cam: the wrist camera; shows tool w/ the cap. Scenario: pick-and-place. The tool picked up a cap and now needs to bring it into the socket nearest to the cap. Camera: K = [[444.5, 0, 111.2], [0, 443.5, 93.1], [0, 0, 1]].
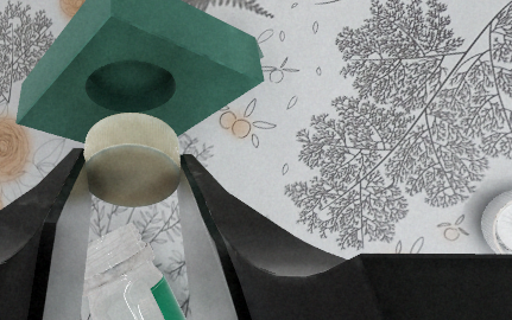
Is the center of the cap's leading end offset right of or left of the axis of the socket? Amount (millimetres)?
0 mm

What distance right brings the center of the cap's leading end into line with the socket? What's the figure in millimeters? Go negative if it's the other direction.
0

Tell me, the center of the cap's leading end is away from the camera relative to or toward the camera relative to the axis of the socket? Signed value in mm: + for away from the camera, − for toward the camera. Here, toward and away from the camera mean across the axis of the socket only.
4

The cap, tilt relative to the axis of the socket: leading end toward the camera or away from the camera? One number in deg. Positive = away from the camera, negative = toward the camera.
16

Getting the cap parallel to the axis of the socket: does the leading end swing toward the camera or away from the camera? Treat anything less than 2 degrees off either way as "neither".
Toward

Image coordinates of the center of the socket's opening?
(130, 88)

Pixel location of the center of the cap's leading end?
(131, 146)

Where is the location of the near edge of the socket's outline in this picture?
(130, 60)

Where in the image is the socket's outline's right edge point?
(176, 88)

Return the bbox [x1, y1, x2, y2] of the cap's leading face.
[85, 112, 178, 176]

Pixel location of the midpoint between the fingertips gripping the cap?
(132, 147)

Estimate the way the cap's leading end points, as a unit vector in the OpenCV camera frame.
[0.05, -0.65, 0.76]

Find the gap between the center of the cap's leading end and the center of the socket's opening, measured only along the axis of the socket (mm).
20 mm

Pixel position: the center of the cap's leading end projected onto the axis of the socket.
(130, 140)

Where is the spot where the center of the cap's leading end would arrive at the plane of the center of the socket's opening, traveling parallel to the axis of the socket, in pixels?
(131, 95)

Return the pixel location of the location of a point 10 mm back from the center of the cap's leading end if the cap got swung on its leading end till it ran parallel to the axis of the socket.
(132, 174)
